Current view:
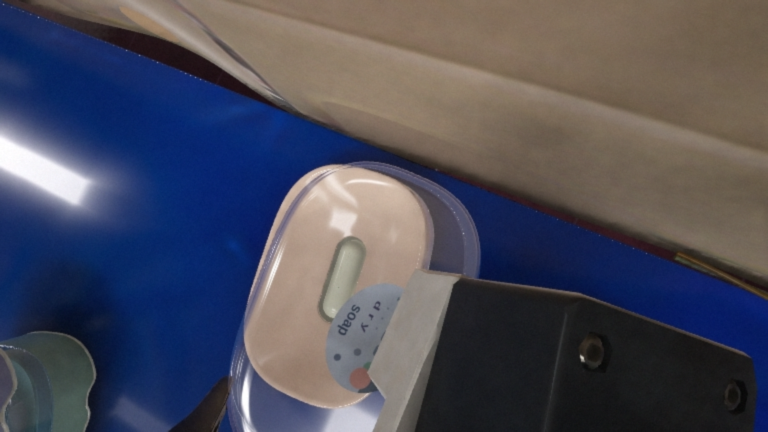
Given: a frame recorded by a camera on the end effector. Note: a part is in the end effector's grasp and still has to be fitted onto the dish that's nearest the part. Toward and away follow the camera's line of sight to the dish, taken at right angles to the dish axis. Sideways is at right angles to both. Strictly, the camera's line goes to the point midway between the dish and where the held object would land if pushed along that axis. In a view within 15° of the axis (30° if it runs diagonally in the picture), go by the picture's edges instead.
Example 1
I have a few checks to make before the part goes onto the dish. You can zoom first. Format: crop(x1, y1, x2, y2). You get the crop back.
crop(120, 0, 550, 430)
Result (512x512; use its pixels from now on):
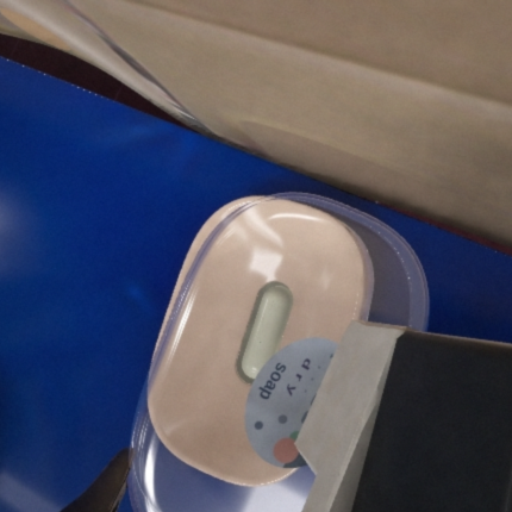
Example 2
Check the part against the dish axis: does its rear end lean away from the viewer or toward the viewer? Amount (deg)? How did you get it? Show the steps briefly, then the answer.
Leading end at (283, 369)
20 mm back along its center line: (294, 384)
If it were straight, that would be at (269, 379)
The difference has a component of 20.3 px toward the viewer
At about 2.85 px/mm, that's 20.3 / 2.85 = 7.1 mm
Its rear end leans asin(7.1 / 20) = 21° that way, so its leading end points away from the viewer
Final answer: Toward, 21°
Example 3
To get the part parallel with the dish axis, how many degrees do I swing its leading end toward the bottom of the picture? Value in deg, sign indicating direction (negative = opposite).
14
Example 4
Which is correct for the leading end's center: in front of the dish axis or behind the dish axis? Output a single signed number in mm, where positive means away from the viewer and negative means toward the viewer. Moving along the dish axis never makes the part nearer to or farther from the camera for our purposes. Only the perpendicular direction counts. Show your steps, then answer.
Leading end at (283, 369), dish at (251, 336)
Gap along the axis ≈ 25.0 mm
Pushed straight on, it lands at (297, 360)
Its miss has a component of 34.2 px toward the viewer
Scale that way ≈ 2.15 px/mm
Offset = 34.2 / 2.15 = 15.9 mm
Final answer: -15.9
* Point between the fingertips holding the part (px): (246, 487)
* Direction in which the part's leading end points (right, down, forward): [-0.26, 0.01, 0.97]
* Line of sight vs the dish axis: 19°
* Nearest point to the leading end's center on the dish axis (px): (231, 341)
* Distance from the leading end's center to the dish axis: 23.9 mm
